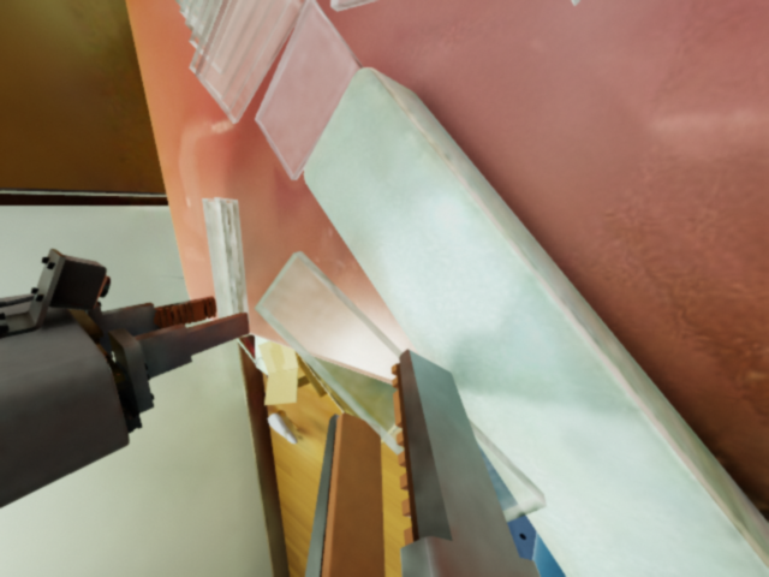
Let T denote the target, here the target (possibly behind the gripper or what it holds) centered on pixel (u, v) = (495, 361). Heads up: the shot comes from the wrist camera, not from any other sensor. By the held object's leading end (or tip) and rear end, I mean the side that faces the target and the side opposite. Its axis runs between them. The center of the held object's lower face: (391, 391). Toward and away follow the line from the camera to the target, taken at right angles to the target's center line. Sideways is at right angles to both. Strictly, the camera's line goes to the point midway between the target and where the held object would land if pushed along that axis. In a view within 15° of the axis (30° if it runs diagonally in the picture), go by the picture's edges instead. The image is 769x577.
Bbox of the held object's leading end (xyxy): [262, 250, 544, 522]
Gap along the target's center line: 16.1 mm
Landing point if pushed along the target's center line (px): (418, 368)

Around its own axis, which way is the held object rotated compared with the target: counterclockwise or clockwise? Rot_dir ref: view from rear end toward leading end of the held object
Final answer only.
Counterclockwise

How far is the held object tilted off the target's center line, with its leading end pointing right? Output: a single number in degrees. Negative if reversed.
-15

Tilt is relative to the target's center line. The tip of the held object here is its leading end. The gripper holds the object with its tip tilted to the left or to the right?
The tip is tilted to the left.

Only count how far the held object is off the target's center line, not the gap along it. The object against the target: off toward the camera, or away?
away
